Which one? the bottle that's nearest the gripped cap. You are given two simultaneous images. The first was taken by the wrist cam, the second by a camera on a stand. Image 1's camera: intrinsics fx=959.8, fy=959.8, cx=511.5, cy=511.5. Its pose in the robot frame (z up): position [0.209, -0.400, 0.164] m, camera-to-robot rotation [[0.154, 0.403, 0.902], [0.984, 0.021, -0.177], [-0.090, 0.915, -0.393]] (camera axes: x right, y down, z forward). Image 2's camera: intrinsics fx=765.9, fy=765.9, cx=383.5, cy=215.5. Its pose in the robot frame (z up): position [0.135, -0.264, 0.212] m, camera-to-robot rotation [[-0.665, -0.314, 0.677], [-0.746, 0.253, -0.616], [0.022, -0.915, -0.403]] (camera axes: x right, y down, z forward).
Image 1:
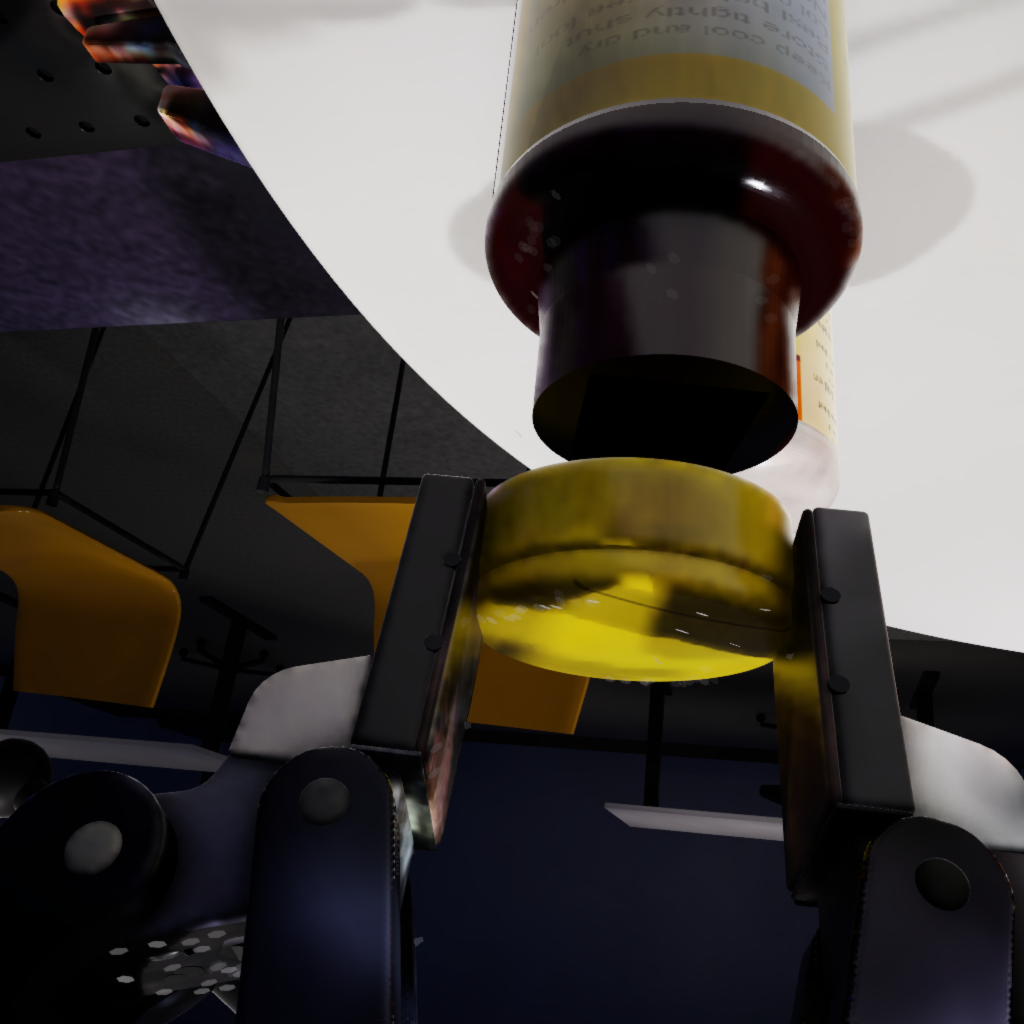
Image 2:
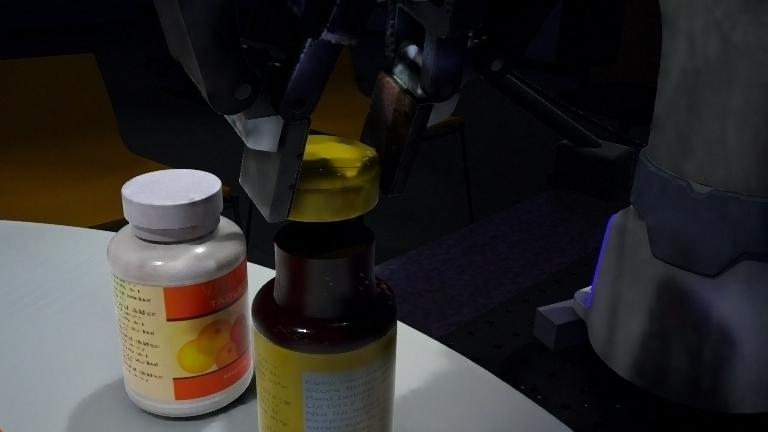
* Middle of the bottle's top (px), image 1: (662, 425)
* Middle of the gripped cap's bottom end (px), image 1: (631, 529)
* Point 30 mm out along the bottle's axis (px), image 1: (654, 659)
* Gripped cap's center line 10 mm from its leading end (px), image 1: (628, 602)
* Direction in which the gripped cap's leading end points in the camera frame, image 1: [0.09, -0.91, 0.41]
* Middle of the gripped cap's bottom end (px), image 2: (318, 196)
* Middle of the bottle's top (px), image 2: (324, 237)
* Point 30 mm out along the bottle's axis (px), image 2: (323, 149)
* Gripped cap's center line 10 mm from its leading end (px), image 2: (318, 168)
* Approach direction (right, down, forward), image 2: [-0.02, 0.92, 0.40]
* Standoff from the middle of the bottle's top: 10.8 mm
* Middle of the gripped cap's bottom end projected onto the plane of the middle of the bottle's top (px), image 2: (318, 226)
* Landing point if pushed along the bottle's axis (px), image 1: (635, 455)
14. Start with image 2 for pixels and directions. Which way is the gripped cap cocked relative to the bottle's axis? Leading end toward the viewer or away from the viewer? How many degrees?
Away, 1°
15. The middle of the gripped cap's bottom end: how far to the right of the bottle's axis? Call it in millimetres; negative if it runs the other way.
-2.0
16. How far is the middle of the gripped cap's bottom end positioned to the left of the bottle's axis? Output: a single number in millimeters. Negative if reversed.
2.0
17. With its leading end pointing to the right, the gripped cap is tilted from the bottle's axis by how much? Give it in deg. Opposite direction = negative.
0
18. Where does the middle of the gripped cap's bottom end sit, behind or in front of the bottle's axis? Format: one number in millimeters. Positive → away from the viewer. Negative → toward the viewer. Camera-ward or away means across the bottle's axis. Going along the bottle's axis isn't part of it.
8.7
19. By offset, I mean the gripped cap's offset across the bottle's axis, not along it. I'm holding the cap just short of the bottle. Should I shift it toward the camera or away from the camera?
I should shift it toward the camera.
